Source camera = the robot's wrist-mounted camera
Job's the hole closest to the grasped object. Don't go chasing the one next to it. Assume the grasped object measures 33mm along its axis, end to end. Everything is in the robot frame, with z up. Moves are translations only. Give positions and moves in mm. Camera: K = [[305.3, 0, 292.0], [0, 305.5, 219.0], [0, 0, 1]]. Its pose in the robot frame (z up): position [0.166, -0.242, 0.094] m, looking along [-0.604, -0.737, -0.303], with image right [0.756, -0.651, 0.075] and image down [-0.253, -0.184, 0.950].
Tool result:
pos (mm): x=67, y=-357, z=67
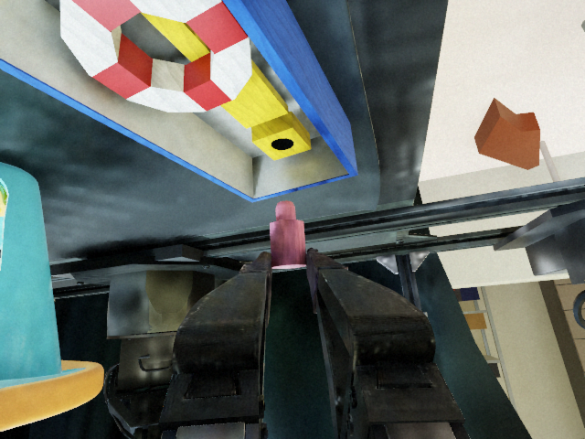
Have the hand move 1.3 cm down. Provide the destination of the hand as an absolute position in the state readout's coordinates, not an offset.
x=67, y=-357, z=54
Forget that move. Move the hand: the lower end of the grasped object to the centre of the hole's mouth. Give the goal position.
x=78, y=-346, z=43
